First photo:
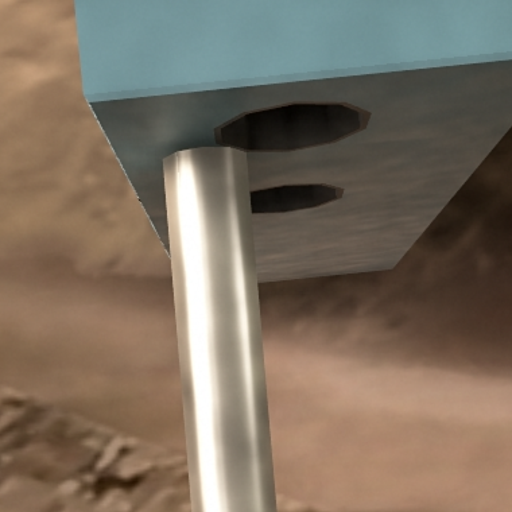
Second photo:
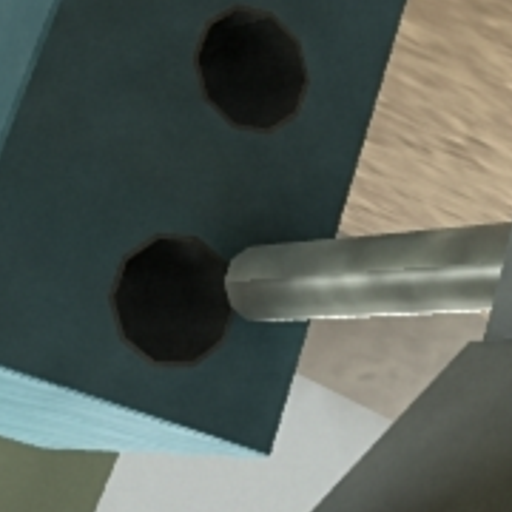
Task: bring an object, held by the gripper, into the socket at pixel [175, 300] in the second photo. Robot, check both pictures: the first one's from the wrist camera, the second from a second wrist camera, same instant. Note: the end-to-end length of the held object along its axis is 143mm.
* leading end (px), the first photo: (205, 159)
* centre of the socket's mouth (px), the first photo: (291, 128)
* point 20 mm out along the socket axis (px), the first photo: (313, 331)
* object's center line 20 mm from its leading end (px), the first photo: (221, 351)
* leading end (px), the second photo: (258, 283)
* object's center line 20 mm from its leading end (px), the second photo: (369, 276)
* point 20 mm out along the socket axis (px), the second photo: (283, 293)
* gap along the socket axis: 0.6 mm
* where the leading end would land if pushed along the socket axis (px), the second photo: (254, 284)
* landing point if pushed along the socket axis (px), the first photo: (204, 153)
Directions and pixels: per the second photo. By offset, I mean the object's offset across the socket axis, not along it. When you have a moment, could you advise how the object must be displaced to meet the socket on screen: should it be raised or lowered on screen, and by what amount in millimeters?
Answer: Lowered, 1.2 mm
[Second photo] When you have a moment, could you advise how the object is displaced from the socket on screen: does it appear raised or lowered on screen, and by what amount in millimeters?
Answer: Raised, 1.2 mm
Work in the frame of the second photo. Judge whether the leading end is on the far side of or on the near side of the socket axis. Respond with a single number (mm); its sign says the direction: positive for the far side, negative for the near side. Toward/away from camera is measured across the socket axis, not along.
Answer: +10.3
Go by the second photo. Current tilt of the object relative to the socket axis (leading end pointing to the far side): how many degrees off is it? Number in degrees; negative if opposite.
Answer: -1
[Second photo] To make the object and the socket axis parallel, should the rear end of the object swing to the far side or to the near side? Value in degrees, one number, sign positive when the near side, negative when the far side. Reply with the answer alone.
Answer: +1
